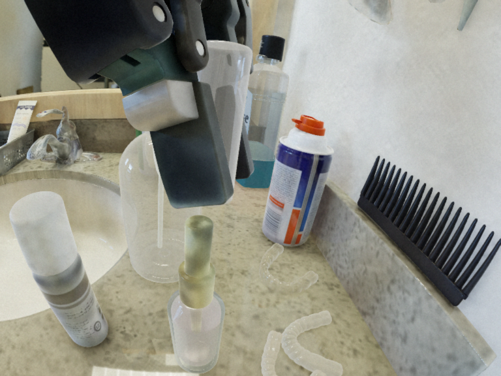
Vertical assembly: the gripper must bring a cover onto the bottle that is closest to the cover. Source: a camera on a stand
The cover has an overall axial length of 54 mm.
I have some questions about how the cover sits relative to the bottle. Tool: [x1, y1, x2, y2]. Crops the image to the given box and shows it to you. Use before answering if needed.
[70, 50, 300, 280]
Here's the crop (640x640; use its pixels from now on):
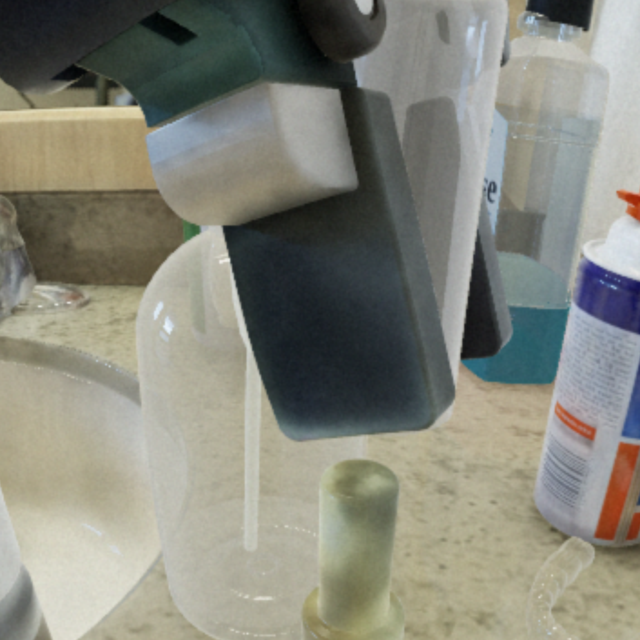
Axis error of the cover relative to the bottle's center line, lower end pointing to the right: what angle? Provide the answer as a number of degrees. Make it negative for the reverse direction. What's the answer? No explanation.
0
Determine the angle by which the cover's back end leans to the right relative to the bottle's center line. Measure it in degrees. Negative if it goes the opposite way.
0
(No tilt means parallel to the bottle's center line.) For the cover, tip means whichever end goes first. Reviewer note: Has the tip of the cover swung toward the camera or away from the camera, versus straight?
The tip has swung 4° toward the camera.
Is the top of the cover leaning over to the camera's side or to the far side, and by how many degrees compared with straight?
To the far side, 4 degrees.
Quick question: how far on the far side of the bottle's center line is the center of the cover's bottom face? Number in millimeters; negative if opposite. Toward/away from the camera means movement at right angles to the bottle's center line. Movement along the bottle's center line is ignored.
-0.6
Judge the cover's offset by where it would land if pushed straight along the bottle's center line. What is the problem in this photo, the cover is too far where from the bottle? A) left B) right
B
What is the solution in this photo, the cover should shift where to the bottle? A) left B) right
A
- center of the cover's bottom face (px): [377, 400]
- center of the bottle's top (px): [360, 477]
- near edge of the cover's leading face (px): [376, 436]
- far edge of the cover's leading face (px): [379, 371]
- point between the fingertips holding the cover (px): [406, 385]
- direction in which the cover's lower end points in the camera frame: [-0.14, 0.92, 0.37]
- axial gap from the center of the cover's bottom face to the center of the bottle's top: 13.3 mm
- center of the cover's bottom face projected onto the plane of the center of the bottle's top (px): [372, 480]
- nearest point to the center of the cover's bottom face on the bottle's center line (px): [364, 397]
